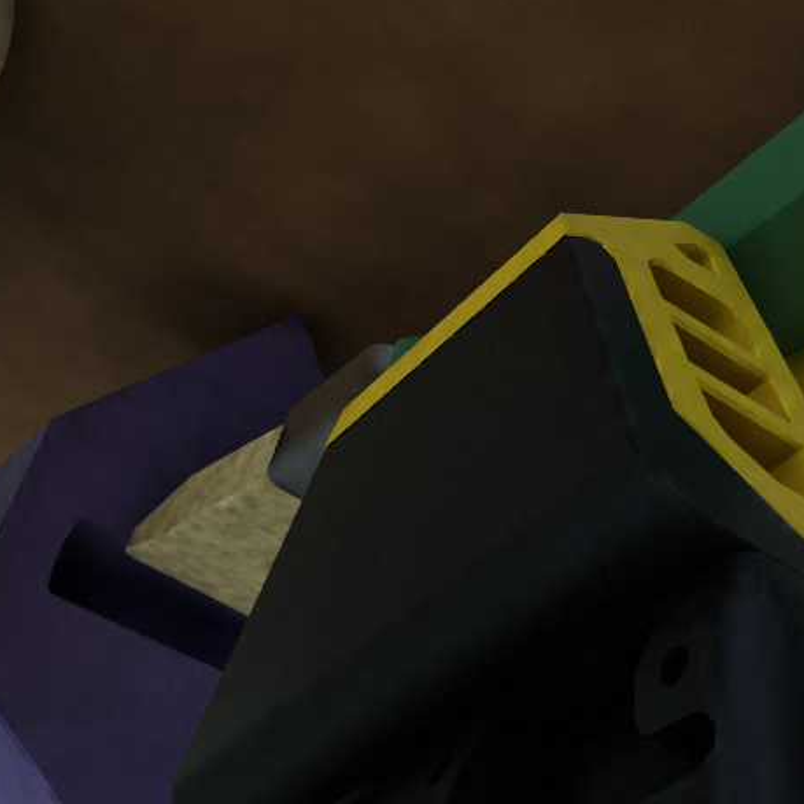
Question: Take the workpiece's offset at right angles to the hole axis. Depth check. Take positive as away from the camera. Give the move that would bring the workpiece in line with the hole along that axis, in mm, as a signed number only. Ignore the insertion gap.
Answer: -8.4

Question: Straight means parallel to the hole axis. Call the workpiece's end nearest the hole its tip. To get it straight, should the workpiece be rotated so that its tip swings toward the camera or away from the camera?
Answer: Away from the camera

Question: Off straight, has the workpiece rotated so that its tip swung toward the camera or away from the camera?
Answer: Toward the camera

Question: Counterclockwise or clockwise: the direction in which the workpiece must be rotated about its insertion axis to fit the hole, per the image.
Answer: counterclockwise

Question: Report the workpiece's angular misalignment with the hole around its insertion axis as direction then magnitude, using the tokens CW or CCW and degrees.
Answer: CW 2

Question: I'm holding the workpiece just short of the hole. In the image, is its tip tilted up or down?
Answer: Down

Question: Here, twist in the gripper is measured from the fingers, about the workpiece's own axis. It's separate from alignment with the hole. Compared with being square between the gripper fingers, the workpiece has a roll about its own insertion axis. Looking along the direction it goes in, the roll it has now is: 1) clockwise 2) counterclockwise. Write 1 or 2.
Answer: 1

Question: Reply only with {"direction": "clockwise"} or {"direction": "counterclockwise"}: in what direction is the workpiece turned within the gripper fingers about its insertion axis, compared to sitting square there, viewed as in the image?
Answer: {"direction": "clockwise"}
